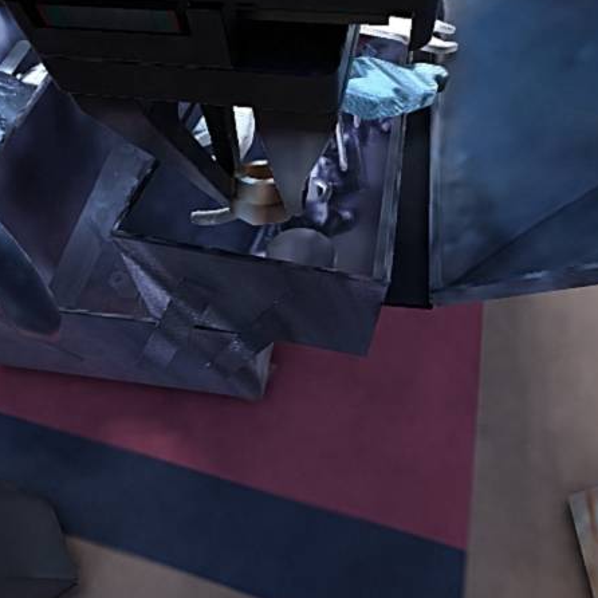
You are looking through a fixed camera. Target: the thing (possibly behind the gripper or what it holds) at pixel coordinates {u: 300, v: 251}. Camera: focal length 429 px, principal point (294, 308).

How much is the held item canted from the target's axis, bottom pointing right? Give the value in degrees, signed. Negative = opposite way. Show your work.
Bottom at (263, 209)
10 mm back along its center line: (263, 186)
If it were straight, that would be at (262, 190)
The difference has a component of 0.6 px right
At about 2.56 px/mm, that's 0.6 / 2.56 = 0.2 mm
Its top leans asin(0.2 / 10) = 1° that way, so its bottom points left
=> -1
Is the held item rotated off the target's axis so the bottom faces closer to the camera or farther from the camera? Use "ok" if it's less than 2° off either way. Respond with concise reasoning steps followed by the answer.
Bottom at (263, 209)
10 mm back along its center line: (263, 186)
If it were straight, that would be at (262, 190)
The difference has a component of 4.5 px farther from the camera
At about 1.74 px/mm, that's 4.5 / 1.74 = 2.6 mm
Its top leans asin(2.6 / 10) = 15° that way, so its bottom points closer to the camera
=> closer
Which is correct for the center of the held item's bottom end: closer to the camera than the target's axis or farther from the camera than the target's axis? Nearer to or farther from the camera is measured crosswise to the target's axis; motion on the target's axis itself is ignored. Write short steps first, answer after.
Bottom at (263, 209), target at (300, 251)
Gap along the axis ≈ 19.5 mm
Pushed straight on, it lands at (266, 241)
Its miss has a component of 10.6 px farther from the camera
Scale that way ≈ 1.7 px/mm
Offset = 10.6 / 1.7 = 6.2 mm
=> farther
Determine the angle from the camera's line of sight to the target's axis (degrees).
41°
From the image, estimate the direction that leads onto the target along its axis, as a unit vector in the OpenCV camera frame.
[0.00, 0.55, 0.83]
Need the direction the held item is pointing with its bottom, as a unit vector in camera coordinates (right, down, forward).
[-0.02, 0.75, 0.66]
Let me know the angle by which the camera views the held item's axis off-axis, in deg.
62°
